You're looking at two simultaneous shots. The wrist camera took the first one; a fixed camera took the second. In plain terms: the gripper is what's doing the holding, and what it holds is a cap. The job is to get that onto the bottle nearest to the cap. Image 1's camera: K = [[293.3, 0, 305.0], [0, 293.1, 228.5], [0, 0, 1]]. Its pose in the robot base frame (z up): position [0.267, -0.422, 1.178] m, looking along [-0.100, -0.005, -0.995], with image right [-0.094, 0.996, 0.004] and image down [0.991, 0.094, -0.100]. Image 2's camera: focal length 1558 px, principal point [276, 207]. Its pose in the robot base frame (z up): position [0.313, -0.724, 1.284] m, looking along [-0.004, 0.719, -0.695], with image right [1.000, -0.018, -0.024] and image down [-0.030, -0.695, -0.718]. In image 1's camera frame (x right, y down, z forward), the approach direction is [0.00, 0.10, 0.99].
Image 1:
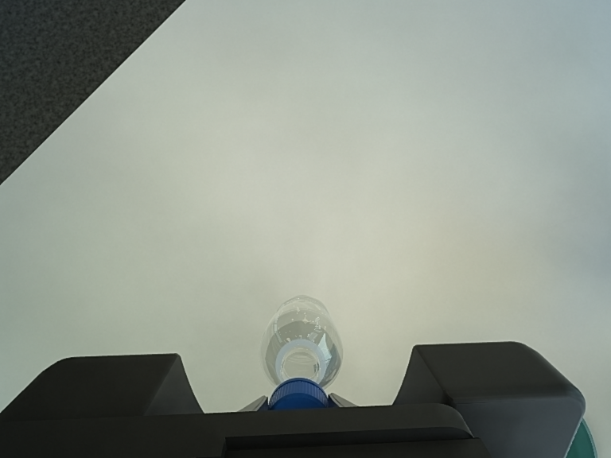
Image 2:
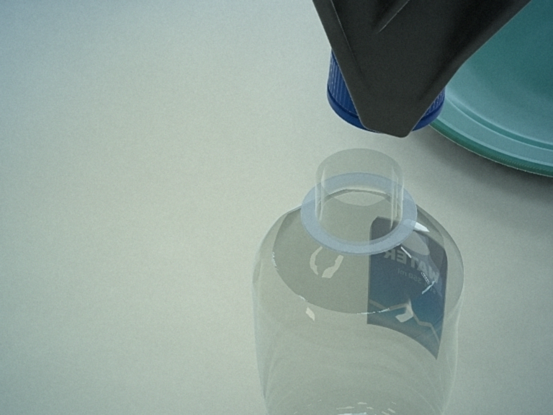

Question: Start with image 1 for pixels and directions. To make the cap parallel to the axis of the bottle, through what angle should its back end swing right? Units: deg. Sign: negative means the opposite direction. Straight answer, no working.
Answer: 0
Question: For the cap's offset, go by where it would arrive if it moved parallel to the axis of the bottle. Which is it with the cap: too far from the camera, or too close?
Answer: Too far from the camera, 6.2 mm.
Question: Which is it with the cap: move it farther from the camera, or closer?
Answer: Move it closer to the camera, 6.2 mm.
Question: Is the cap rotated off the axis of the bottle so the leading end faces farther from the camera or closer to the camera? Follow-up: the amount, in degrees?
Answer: 4° closer
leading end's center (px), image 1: [299, 408]
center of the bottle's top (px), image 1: [300, 372]
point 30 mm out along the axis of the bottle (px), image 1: [299, 396]
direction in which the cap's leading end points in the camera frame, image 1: [-0.01, 0.03, 1.00]
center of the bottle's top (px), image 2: [359, 177]
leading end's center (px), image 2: [385, 96]
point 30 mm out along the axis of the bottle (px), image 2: [361, 91]
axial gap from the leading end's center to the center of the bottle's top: 28.0 mm
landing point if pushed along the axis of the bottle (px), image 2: [382, 176]
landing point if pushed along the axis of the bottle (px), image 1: [299, 384]
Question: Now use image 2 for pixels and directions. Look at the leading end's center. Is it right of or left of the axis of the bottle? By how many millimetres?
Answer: 6.2 mm right
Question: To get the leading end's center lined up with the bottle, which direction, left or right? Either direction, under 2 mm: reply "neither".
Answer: left
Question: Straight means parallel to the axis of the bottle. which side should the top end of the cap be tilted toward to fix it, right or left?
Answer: left
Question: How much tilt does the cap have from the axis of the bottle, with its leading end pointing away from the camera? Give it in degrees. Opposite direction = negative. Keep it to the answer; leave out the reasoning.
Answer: -1
